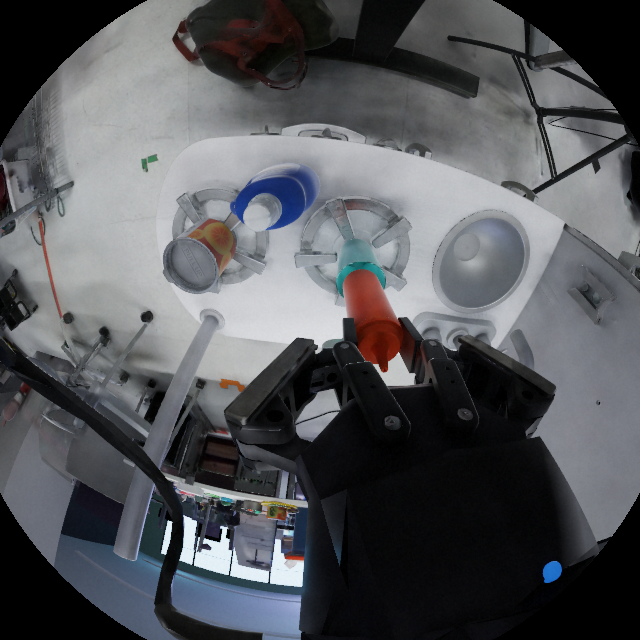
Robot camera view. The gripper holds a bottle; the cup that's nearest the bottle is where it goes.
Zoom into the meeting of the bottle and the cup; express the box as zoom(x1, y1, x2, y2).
zoom(260, 260, 450, 450)
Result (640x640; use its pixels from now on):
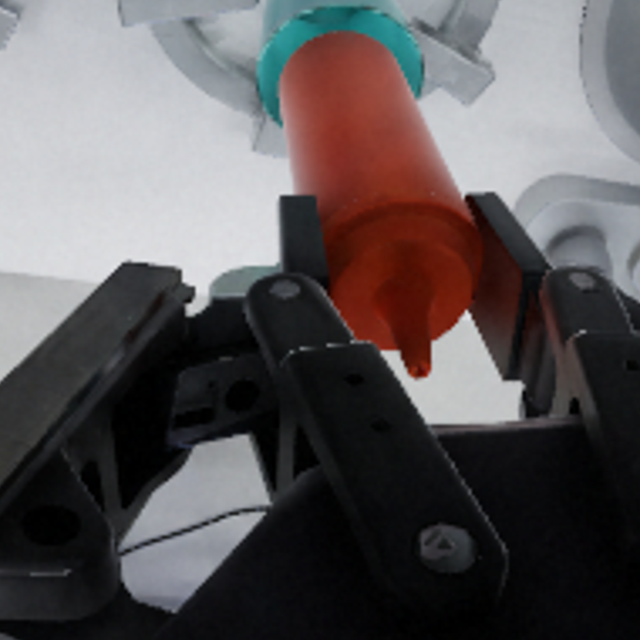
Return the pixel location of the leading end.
[341, 89]
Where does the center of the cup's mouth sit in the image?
[340, 79]
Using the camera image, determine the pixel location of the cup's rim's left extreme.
[259, 91]
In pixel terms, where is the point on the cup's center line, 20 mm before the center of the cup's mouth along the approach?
[346, 120]
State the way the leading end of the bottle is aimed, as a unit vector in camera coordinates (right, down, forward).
[0.01, -0.53, 0.85]
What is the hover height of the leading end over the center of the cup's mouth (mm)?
5
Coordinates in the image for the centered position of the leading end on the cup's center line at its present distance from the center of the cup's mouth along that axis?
[341, 88]
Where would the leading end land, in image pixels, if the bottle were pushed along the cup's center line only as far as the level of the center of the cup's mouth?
[339, 80]
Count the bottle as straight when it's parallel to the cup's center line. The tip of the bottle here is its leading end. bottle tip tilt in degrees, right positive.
-4
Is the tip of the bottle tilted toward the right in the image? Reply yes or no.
no
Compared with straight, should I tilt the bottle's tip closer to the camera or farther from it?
Closer to the camera.
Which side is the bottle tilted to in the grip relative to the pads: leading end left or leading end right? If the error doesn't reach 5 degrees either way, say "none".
none
